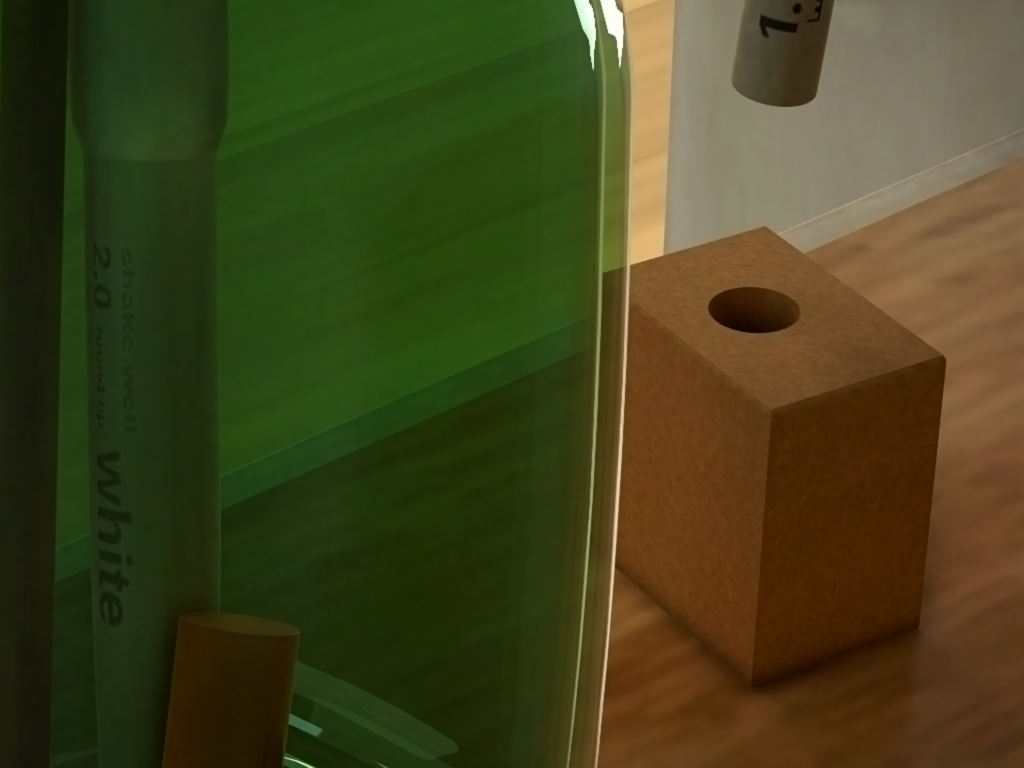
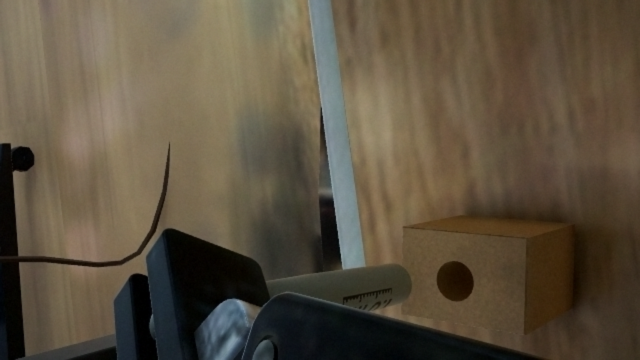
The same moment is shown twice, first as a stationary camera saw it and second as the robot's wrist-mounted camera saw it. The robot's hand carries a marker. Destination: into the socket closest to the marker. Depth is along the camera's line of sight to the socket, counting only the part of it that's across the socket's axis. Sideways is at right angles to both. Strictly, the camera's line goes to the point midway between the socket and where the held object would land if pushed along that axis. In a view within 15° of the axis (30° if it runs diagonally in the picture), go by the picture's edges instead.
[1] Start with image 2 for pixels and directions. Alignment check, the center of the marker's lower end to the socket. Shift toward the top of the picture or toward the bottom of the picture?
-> down
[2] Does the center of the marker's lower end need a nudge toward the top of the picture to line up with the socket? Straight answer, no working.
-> no
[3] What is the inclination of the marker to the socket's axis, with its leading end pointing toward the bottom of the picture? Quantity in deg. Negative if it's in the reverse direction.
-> 3
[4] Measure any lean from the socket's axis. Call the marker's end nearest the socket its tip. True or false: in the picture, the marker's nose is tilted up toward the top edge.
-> False
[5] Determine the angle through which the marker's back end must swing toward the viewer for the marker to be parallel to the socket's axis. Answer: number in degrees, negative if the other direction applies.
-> -5
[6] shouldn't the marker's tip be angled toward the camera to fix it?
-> yes
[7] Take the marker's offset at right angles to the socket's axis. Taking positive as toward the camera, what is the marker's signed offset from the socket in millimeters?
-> -2.1 mm
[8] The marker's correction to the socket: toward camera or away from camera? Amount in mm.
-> Toward camera, 2.1 mm.
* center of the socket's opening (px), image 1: (754, 309)
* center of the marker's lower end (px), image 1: (773, 87)
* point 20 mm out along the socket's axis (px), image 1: (763, 173)
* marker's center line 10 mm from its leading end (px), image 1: (786, 16)
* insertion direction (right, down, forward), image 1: [-0.03, 0.85, 0.52]
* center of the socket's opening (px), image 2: (454, 281)
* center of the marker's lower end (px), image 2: (393, 284)
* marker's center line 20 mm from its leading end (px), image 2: (356, 290)
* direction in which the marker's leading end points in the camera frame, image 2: [0.53, 0.03, 0.85]
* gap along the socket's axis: 29.8 mm
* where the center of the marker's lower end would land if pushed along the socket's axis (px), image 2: (443, 268)
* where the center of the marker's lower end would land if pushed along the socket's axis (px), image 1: (759, 290)
